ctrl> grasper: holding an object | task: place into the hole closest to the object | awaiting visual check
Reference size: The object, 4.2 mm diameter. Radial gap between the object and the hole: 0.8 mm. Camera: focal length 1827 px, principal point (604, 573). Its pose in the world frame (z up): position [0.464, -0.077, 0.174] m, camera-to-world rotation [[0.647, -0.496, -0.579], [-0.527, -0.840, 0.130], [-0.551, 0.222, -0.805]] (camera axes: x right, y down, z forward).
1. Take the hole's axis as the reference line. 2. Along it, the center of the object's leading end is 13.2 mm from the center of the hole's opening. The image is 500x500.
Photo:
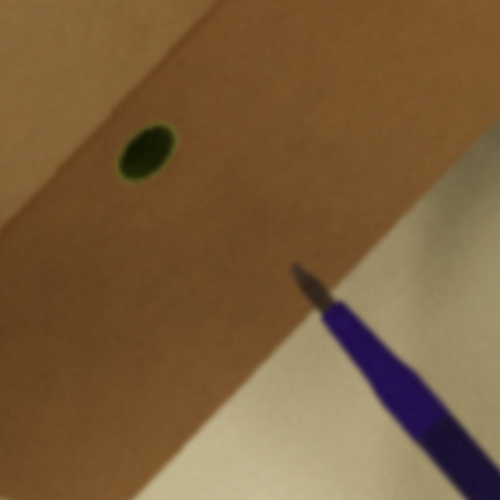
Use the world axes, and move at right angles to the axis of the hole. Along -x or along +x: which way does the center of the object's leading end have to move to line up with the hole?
+x
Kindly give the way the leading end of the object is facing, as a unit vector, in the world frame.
[-0.11, 0.99, 0.11]
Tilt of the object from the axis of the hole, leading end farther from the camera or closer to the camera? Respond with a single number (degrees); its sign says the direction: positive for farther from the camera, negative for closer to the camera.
-10
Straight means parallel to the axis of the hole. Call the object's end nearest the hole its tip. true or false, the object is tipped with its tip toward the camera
true
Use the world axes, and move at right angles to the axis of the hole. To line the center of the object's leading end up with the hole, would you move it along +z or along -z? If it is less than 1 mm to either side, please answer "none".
+z
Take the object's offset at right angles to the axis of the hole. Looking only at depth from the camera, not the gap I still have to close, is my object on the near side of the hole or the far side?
It's on the far side.
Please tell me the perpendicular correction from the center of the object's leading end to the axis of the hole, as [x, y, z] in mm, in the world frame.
[2.3, 0.6, 7.4]
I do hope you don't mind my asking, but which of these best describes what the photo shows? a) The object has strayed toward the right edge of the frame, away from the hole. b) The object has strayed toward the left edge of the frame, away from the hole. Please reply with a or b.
a
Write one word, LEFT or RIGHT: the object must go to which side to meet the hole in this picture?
LEFT
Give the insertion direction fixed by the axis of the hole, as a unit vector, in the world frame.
[-0.26, 0.96, 0.00]
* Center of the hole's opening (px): (146, 153)
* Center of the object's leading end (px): (292, 265)
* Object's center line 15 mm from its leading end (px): (401, 391)
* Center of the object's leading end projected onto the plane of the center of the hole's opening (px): (199, 172)
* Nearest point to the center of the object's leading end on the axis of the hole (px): (243, 250)
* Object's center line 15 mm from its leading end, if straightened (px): (403, 376)
